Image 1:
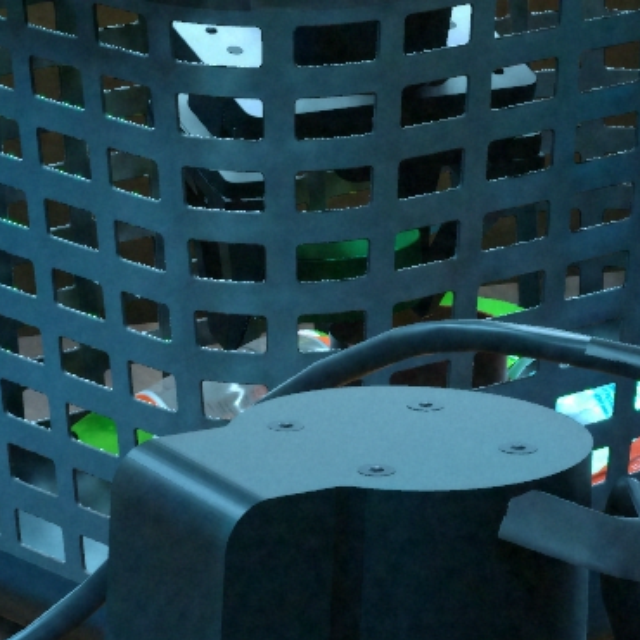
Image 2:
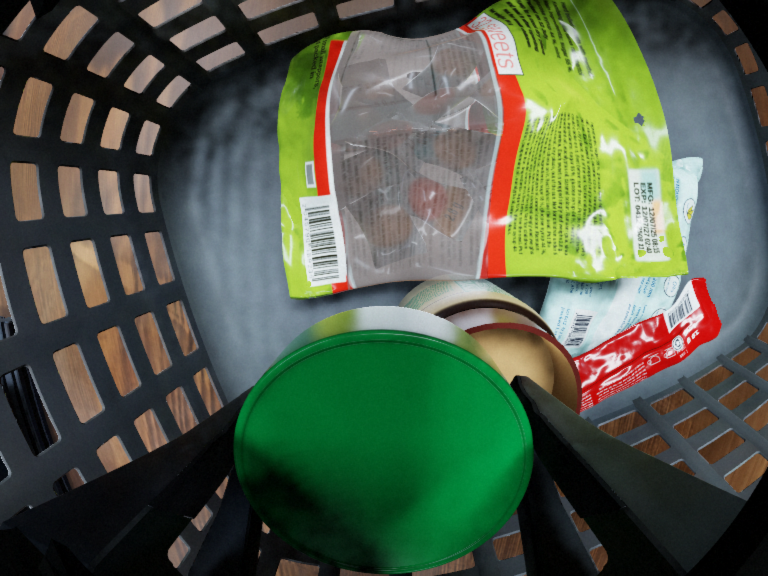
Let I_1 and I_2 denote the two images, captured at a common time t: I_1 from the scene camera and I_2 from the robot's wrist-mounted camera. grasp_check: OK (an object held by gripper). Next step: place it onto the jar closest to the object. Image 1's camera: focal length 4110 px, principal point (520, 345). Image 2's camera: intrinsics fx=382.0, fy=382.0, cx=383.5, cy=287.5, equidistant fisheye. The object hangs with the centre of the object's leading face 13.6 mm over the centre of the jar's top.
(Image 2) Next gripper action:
Move the object 30.2 mm to the right and 12.5 mm further from the camera. Then push it straight on.
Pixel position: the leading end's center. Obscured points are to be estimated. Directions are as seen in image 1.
(322, 297)
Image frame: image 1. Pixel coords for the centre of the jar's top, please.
(418, 328)
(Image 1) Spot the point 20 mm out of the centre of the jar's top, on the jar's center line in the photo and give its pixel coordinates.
(418, 270)
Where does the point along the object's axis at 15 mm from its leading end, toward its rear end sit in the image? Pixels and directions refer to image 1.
(321, 253)
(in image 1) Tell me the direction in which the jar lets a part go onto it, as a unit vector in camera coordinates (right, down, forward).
[-0.01, 0.96, 0.29]
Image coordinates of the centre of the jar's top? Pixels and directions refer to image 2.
(494, 417)
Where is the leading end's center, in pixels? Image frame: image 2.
(384, 431)
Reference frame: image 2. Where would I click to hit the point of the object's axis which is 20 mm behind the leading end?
(382, 477)
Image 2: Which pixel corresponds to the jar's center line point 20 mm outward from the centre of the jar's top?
(512, 453)
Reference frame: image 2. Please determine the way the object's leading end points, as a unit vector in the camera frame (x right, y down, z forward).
[0.03, -0.14, 0.99]
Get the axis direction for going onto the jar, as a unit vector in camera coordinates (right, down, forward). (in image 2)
[0.02, -0.17, 0.99]
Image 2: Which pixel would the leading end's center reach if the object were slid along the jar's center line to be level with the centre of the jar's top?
(385, 407)
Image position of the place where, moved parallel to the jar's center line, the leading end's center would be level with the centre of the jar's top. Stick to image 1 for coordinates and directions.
(323, 336)
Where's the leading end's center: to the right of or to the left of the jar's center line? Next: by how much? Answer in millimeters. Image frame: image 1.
left, 31.3 mm
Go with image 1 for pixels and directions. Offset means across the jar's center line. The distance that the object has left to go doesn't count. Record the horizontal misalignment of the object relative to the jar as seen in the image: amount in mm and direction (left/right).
31.3 mm left
